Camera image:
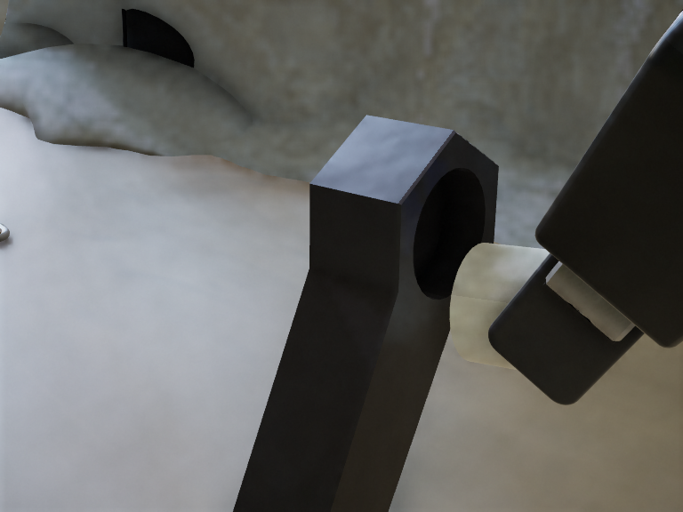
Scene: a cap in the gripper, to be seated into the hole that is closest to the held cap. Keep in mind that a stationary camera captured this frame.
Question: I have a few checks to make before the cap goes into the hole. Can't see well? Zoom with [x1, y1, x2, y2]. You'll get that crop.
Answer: [283, 30, 683, 430]
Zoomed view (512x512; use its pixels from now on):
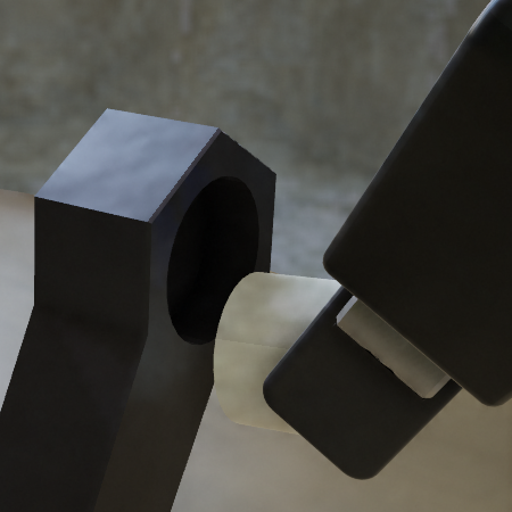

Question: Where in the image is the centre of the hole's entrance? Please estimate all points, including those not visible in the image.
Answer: (214, 261)

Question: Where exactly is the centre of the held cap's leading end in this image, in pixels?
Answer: (251, 348)

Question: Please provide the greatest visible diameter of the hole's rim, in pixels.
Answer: 173 px

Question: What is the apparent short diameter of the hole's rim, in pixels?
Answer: 85 px

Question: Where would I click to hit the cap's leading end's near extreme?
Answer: (215, 340)

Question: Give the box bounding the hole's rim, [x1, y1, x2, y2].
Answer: [166, 176, 258, 344]

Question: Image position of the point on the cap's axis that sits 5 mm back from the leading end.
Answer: (277, 351)

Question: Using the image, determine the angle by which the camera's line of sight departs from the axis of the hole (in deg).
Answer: 60.7 degrees

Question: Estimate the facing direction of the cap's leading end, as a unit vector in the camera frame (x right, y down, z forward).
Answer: [-0.82, -0.10, 0.57]

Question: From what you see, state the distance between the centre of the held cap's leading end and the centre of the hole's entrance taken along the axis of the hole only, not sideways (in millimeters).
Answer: 9.9 mm

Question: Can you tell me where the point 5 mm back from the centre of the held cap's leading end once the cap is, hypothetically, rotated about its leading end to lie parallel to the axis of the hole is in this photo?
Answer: (277, 355)

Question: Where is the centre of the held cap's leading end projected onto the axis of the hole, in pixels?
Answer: (265, 273)

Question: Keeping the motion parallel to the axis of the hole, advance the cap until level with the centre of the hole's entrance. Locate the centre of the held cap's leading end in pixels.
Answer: (201, 334)

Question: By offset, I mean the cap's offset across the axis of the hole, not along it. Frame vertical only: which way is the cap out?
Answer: Toward the bottom

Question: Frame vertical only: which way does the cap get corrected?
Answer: Toward the top

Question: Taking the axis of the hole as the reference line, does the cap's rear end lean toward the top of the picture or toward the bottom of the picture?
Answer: Up

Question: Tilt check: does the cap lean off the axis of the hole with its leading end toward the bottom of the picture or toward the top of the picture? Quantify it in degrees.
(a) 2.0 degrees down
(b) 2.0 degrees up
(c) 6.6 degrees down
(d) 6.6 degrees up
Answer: c

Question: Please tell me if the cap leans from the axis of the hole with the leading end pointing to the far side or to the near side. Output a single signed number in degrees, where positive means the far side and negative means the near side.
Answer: 0.0

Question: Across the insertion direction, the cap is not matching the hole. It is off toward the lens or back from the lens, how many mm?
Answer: Back from the lens, 2.0 mm.

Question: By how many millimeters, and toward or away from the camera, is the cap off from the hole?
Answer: 2.0 mm away from the camera.
